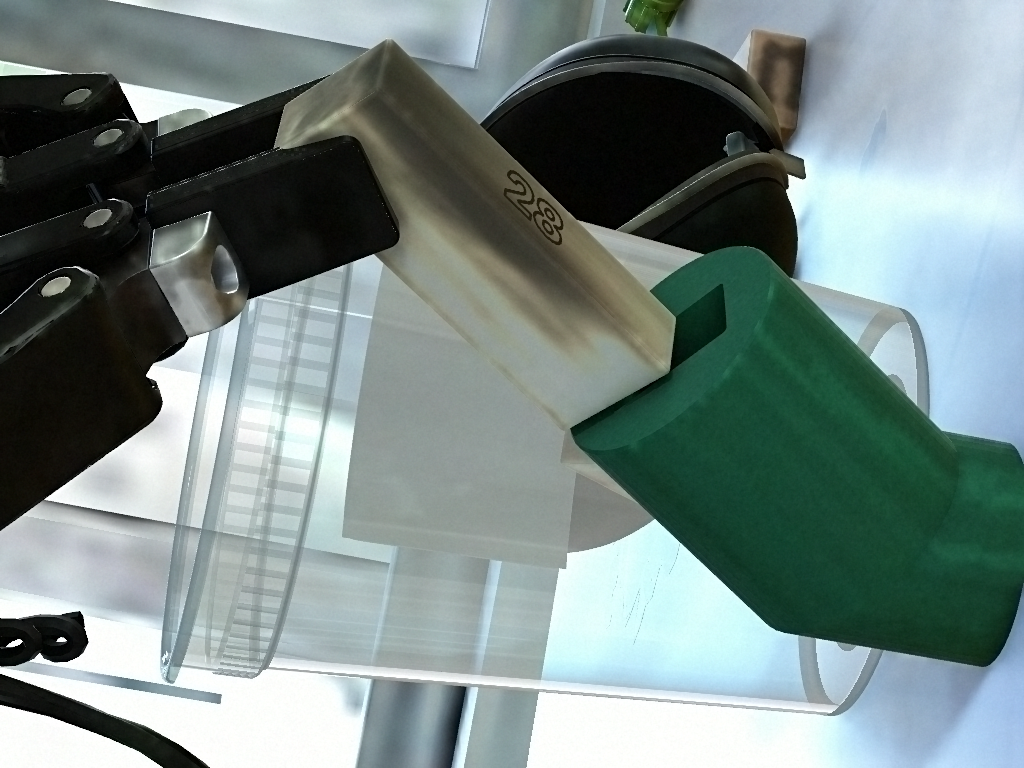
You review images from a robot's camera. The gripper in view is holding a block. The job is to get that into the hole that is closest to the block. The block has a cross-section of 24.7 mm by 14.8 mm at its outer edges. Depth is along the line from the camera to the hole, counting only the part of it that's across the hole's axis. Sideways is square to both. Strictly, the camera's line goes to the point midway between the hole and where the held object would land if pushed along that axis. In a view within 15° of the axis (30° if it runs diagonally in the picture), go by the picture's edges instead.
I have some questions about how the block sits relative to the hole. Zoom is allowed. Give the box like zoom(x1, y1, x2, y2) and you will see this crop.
zoom(160, 40, 790, 670)
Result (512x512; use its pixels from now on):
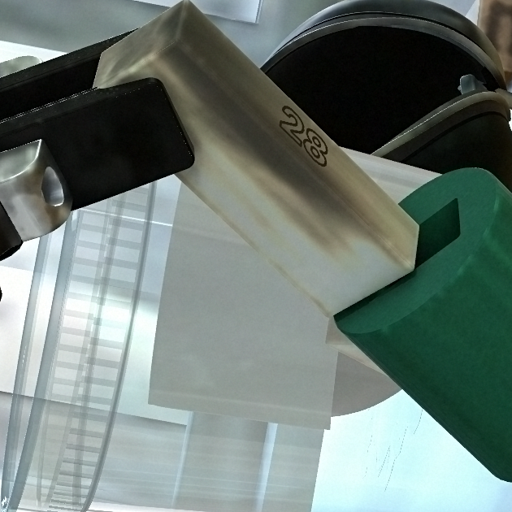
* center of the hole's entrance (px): (413,249)
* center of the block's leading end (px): (374,272)
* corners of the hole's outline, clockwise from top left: (367,263), (457,196), (460,235), (368,303)
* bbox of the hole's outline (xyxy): [367, 196, 460, 303]
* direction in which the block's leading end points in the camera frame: [0.65, 0.61, 0.45]
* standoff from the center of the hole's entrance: 2 mm
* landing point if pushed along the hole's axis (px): (379,278)
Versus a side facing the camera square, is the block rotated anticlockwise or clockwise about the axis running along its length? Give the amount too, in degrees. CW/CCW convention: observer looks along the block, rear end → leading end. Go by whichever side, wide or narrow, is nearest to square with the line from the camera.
32.8° clockwise
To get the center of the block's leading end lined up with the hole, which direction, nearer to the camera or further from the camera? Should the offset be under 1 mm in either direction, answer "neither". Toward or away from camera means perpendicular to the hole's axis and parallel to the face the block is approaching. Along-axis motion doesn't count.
nearer
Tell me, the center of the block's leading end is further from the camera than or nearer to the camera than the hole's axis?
further
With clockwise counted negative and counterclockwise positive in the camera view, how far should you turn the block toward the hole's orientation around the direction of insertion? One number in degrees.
+10.5°
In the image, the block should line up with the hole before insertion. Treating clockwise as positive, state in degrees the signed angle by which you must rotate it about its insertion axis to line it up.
-10.5°
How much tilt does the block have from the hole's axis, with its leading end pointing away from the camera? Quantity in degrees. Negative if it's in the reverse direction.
3.0
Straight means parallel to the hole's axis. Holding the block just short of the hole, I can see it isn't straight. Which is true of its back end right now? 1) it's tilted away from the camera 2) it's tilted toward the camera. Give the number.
2
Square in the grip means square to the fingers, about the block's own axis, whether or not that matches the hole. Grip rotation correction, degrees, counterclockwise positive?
+12.5°
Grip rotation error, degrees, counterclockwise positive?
-12.5°
